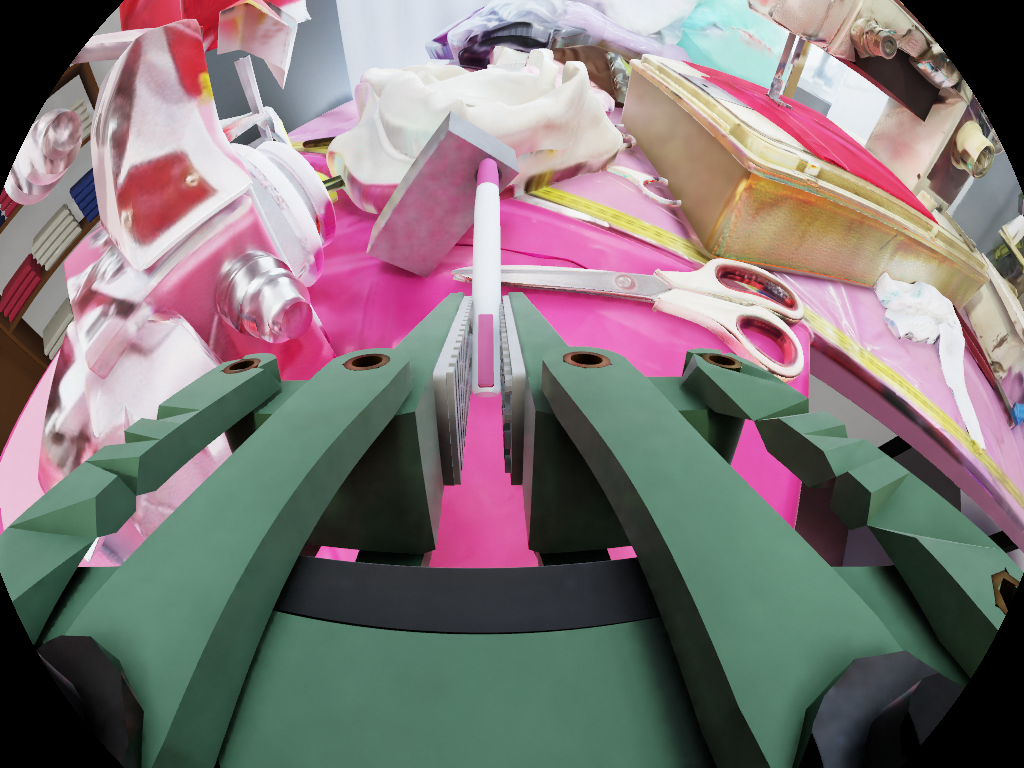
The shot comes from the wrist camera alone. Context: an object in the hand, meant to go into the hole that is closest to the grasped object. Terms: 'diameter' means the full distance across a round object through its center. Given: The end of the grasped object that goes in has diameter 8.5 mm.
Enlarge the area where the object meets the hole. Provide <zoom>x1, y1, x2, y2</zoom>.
<zoom>440, 120, 550, 230</zoom>
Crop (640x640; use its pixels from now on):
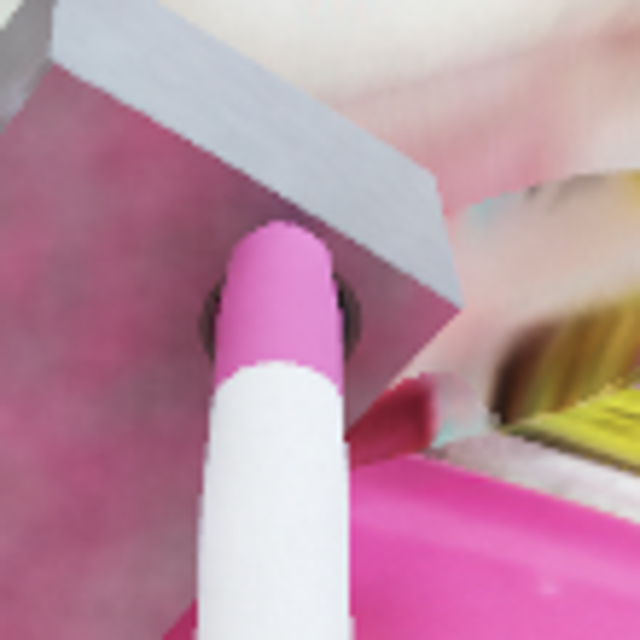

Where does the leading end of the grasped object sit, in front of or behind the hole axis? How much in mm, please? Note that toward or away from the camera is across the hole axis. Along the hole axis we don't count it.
7 mm in front

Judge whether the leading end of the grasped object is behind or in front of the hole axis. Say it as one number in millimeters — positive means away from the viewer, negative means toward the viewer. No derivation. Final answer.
-7

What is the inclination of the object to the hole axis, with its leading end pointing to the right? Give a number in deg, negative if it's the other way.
4

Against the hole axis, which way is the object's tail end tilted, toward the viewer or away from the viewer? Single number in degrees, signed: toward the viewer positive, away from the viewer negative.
-14
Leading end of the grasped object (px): (280, 244)
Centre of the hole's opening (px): (280, 324)
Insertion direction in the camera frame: [-0.09, -0.87, 0.48]
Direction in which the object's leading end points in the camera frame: [-0.02, -0.96, 0.26]

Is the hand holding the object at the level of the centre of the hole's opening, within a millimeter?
Yes
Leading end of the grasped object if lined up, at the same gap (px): (281, 329)
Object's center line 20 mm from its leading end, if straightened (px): (294, 382)
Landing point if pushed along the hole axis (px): (279, 240)
